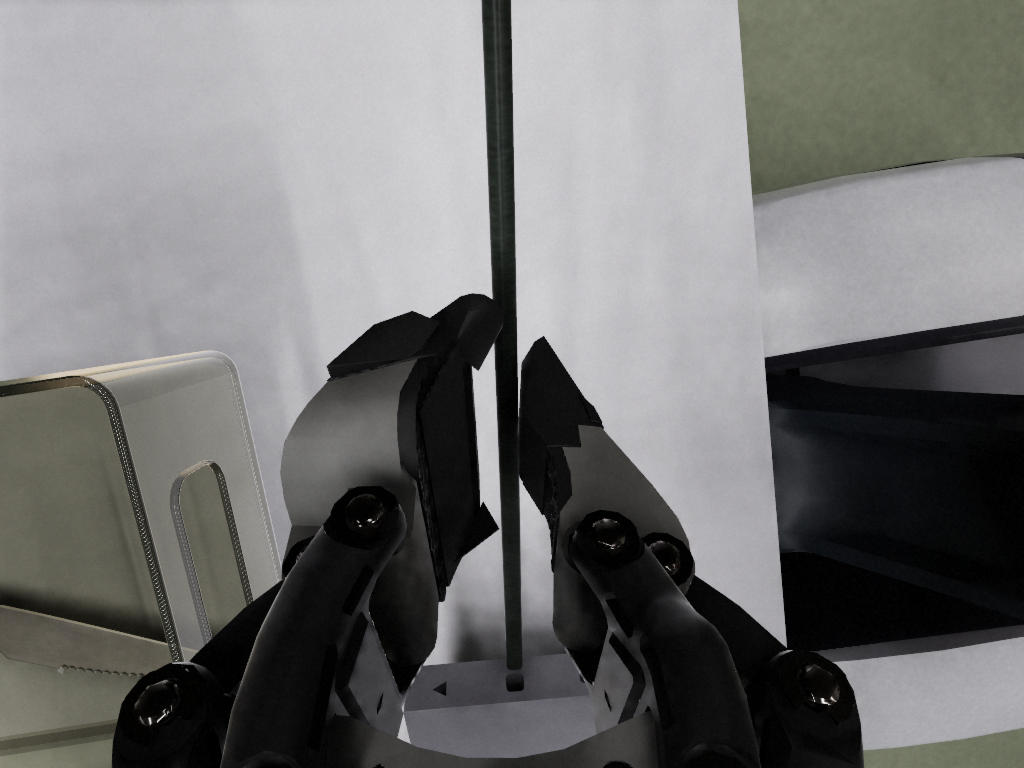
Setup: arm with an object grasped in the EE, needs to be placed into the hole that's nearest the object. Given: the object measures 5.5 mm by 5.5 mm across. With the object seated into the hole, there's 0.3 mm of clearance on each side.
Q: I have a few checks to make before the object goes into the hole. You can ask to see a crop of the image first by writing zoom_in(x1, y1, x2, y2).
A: zoom_in(460, 600, 570, 710)
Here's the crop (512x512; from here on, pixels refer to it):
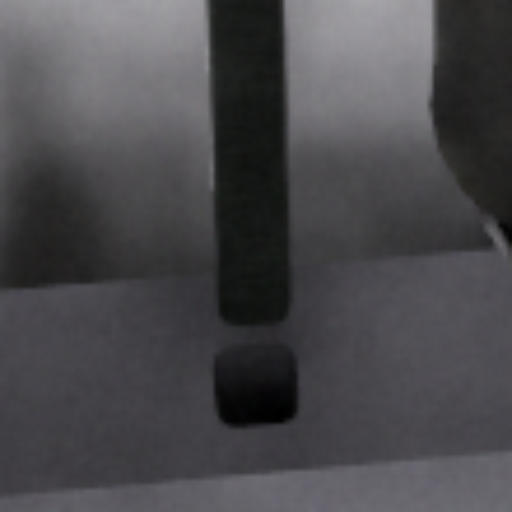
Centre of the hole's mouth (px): (256, 384)
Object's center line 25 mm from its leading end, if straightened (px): (245, 86)
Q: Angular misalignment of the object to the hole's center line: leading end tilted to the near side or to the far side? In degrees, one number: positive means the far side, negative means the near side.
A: 5
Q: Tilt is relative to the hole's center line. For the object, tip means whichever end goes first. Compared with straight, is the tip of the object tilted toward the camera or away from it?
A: The tip is tilted 5° away from the camera.
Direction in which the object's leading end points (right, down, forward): [0.02, 0.79, 0.61]
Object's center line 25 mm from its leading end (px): (249, 113)
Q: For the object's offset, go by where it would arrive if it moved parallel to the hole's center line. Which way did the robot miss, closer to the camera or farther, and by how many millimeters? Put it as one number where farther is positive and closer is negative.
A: +6.4 mm
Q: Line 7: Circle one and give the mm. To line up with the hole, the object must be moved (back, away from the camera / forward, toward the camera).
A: Forward, toward the camera, 6.4 mm
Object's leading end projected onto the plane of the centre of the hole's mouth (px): (254, 300)
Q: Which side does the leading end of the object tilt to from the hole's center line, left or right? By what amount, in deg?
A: 0°
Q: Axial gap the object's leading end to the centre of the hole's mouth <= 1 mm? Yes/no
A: Yes
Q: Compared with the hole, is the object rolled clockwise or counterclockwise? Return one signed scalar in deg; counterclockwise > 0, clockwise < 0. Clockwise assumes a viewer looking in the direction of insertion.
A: -3
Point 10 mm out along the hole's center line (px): (252, 304)
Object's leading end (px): (253, 295)
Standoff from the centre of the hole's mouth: 0.6 mm
